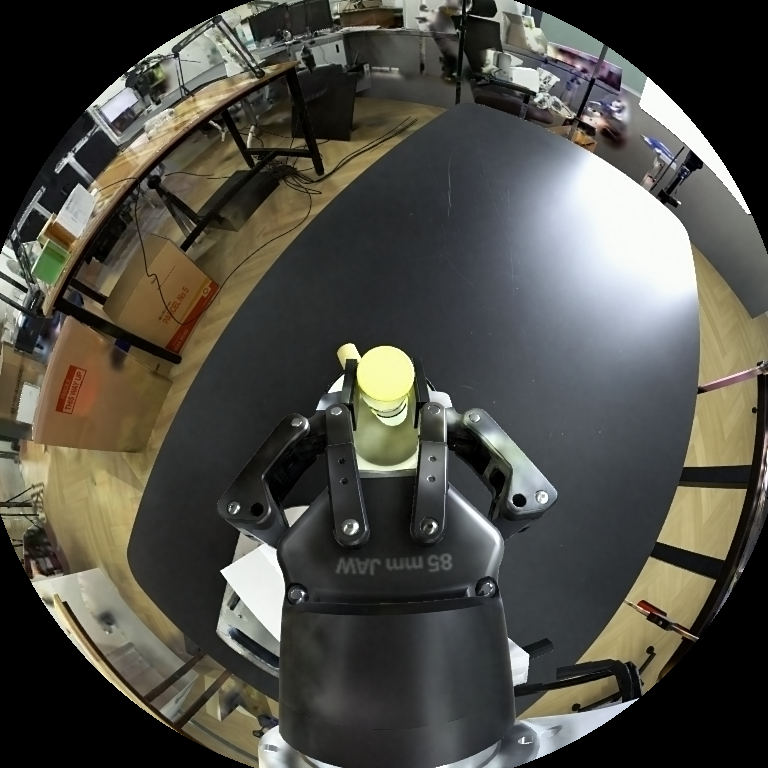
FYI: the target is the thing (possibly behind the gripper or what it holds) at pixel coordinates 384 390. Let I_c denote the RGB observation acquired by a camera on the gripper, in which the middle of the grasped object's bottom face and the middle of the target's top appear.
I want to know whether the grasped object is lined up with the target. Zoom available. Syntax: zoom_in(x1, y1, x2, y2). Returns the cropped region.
zoom_in(320, 330, 420, 430)
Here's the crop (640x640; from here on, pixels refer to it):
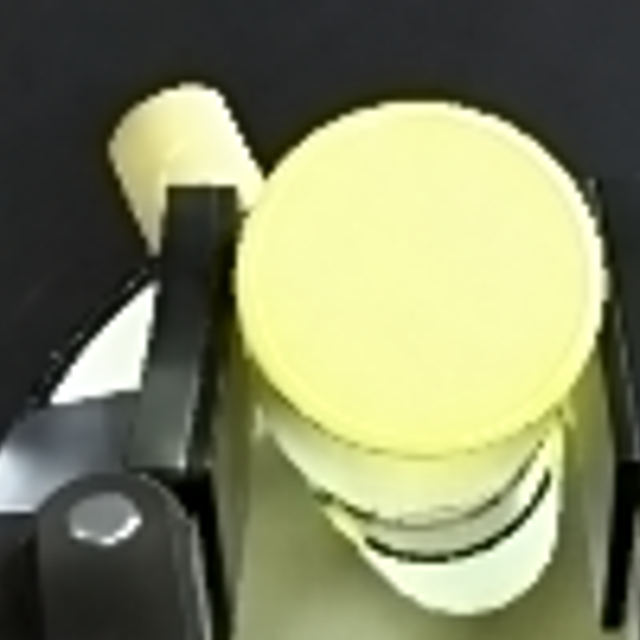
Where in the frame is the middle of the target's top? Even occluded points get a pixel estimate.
(413, 389)
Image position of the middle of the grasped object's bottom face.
(407, 356)
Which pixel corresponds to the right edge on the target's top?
(541, 387)
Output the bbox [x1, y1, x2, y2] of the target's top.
[287, 266, 539, 512]
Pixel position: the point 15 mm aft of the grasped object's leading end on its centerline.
(413, 318)
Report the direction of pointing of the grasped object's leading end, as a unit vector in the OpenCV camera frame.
[-0.04, 0.23, 0.97]
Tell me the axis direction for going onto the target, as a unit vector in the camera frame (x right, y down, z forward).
[0.07, 0.21, 0.97]
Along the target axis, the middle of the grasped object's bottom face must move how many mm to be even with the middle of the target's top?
Unclear when looking along the axis: probably 0 to 10 mm. A side view would help.
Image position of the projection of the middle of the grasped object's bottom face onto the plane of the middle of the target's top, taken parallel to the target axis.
(410, 363)
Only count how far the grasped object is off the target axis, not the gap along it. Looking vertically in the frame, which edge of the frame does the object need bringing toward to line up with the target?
The bottom edge
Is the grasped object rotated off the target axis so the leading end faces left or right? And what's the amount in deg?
left, 6°
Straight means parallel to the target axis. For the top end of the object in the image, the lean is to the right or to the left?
right
